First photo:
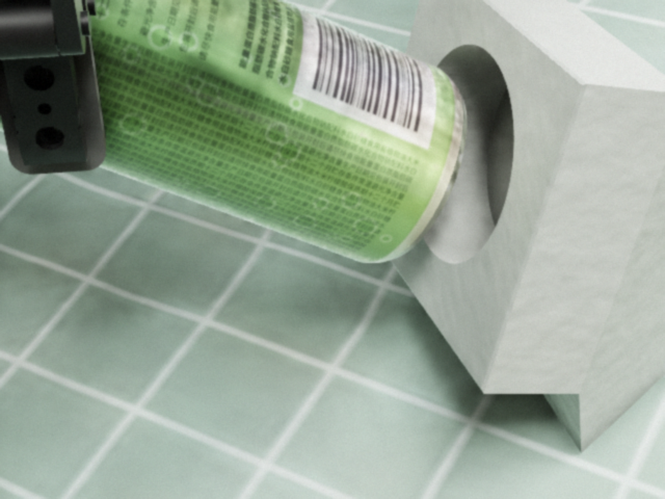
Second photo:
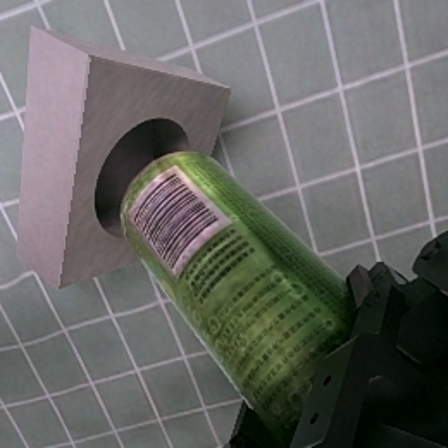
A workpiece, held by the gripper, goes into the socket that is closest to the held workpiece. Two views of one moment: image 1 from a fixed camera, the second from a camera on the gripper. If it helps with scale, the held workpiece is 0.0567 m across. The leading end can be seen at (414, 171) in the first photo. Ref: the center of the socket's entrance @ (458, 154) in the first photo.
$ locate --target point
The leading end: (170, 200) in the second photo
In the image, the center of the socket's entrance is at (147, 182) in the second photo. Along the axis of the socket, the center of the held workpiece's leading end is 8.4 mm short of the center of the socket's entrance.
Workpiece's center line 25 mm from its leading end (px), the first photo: (335, 140)
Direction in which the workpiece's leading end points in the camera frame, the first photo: [0.86, 0.31, 0.40]
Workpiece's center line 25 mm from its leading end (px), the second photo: (198, 231)
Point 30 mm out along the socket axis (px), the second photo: (196, 213)
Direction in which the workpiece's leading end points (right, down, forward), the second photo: [-0.60, -0.66, 0.45]
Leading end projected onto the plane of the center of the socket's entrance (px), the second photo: (157, 192)
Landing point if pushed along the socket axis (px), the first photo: (441, 173)
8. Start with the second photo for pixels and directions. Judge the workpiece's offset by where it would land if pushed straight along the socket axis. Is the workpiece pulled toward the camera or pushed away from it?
pushed
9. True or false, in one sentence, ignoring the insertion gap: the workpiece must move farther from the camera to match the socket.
False, it must not move farther from the camera.
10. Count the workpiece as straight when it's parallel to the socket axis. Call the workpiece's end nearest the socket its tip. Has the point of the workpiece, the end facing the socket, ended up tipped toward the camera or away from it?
Away from it
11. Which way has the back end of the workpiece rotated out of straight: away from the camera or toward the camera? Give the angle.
Toward the camera, 11°
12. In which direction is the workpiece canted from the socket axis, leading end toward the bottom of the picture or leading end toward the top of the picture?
Up
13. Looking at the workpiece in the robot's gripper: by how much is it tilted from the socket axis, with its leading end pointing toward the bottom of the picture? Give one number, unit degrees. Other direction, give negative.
-12
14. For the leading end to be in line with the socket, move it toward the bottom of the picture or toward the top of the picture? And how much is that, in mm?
1.4 mm up
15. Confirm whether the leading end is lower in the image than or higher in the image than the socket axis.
Lower
